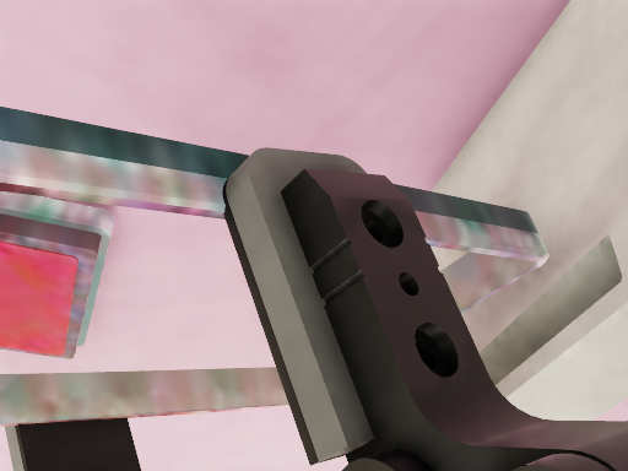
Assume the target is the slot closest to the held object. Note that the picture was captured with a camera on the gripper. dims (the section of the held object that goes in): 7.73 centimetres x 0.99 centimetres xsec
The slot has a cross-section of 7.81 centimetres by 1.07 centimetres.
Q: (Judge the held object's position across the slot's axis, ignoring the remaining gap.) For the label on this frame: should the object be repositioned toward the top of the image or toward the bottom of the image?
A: Bottom

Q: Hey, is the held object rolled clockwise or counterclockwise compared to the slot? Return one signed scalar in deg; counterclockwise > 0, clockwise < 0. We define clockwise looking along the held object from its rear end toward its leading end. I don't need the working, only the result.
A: -1

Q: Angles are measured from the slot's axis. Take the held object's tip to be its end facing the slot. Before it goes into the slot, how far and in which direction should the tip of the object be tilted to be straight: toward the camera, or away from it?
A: 26° toward the camera

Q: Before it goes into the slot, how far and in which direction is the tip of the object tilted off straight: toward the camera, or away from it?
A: 26° away from the camera

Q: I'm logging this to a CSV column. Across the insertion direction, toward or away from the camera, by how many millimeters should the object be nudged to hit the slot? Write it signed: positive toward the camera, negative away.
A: 3.8

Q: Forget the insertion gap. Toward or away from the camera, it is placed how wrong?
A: Too far away from the camera

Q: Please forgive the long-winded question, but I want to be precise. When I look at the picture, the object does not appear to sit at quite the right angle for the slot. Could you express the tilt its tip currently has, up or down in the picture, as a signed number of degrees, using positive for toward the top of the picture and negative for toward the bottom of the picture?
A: +6°

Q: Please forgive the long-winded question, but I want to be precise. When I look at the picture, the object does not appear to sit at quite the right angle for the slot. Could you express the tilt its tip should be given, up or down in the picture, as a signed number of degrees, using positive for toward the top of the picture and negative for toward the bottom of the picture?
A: -6°

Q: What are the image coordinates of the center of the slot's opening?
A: x=504, y=353

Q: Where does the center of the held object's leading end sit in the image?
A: x=406, y=322

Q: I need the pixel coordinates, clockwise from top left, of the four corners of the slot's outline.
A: x=424, y=403, x=609, y=233, x=622, y=280, x=427, y=441

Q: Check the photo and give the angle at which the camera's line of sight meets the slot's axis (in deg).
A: 59

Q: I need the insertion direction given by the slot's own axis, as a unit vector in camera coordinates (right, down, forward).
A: [0.94, 0.22, 0.26]

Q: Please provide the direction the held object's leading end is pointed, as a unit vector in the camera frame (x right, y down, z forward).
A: [0.74, 0.11, 0.66]

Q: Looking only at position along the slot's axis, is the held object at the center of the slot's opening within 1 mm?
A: no

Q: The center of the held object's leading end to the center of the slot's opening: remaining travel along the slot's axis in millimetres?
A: 22.7 mm

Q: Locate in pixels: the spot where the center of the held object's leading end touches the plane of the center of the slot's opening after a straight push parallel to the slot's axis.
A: x=497, y=341

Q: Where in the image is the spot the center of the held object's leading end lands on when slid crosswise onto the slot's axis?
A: x=411, y=334

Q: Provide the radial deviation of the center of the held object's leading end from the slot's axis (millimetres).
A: 4.5
